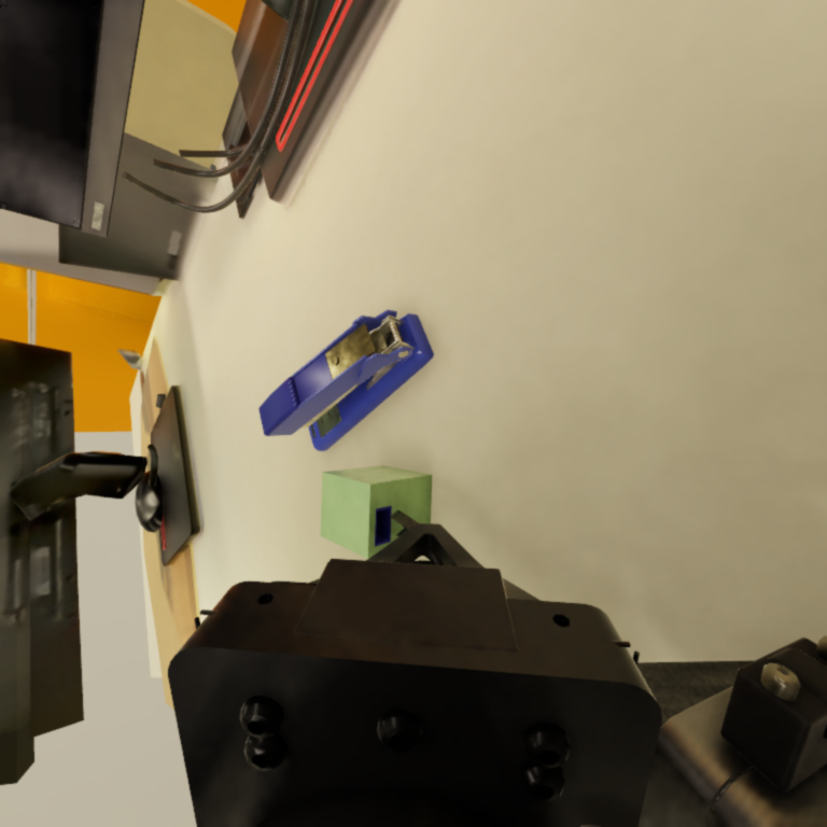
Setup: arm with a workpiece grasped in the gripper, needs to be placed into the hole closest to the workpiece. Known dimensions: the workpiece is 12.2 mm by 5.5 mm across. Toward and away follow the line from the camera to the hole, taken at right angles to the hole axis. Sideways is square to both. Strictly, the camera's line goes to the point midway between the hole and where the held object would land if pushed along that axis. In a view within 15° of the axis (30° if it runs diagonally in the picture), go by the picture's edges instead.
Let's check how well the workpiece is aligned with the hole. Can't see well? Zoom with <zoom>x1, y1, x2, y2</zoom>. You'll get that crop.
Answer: <zoom>350, 470, 460, 580</zoom>
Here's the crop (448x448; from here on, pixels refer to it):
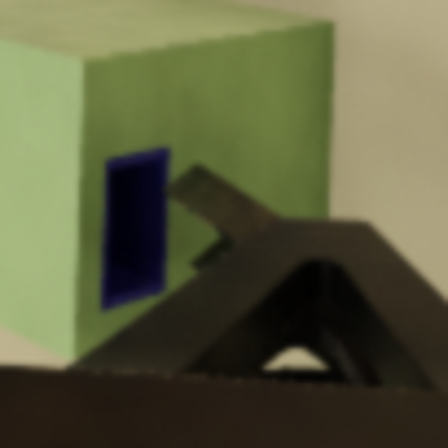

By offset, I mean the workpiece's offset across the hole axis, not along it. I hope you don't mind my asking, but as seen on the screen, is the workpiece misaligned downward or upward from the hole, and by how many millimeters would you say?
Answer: Upward, 4 mm

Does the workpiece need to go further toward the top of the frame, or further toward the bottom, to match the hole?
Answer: Further toward the bottom

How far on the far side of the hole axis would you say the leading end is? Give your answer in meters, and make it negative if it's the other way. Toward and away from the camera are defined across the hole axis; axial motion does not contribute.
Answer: 0.001

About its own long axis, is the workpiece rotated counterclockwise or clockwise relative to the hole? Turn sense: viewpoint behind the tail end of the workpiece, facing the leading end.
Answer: counterclockwise

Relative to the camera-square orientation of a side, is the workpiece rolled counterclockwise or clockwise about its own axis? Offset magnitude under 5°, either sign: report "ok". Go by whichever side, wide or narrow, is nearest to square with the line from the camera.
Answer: clockwise
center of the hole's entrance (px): [136, 227]
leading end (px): [193, 214]
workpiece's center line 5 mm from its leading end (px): [220, 232]
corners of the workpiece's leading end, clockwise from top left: [161, 190], [197, 161], [224, 238], [189, 266]
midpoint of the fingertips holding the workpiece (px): [318, 316]
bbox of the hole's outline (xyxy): [105, 157, 165, 299]
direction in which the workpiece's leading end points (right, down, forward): [-0.64, -0.19, 0.75]
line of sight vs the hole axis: 44°

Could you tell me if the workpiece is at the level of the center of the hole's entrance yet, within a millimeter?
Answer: no
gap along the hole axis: 0.008 m
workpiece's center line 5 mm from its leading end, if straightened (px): [223, 224]
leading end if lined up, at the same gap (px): [179, 243]
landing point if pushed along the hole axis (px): [150, 199]
